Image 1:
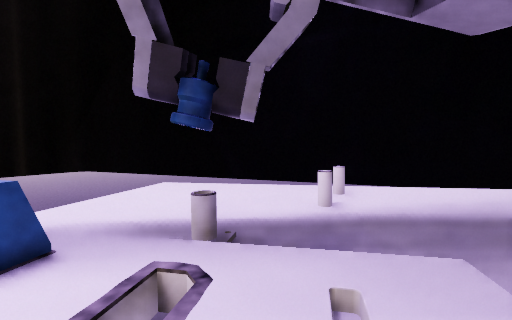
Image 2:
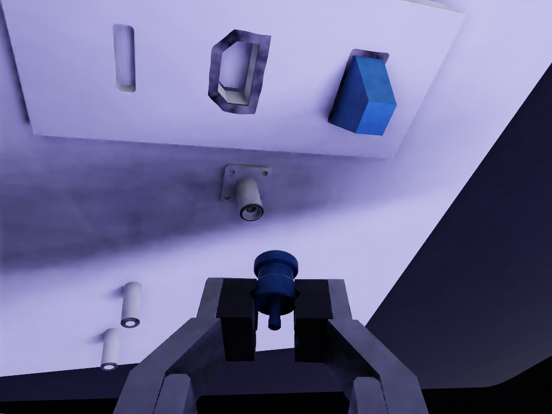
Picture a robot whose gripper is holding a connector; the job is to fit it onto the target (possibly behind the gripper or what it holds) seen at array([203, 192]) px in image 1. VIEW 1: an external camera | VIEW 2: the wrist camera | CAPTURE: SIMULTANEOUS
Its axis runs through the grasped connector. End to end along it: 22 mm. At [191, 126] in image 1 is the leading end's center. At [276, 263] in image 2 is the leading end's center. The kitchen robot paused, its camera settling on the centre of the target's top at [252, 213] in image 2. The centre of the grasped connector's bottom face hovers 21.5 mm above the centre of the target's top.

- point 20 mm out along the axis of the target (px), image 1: [202, 131]
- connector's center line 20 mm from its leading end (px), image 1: [203, 67]
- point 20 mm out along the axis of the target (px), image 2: [262, 258]
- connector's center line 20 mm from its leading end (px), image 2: [274, 321]
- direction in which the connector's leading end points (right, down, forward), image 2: [0.02, -0.69, 0.72]
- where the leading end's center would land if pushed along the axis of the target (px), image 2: [263, 215]
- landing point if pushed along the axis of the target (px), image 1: [192, 191]
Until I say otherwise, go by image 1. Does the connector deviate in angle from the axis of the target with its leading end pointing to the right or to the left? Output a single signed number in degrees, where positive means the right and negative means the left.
-13
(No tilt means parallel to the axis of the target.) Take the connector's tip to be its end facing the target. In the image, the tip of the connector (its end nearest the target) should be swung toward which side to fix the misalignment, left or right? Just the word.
right
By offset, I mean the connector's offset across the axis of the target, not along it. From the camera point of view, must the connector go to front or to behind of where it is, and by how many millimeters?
To front, 2.6 mm
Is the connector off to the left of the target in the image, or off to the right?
It's off to the left.
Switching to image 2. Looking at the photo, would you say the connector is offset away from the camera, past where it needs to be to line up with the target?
Yes
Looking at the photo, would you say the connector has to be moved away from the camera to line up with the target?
No
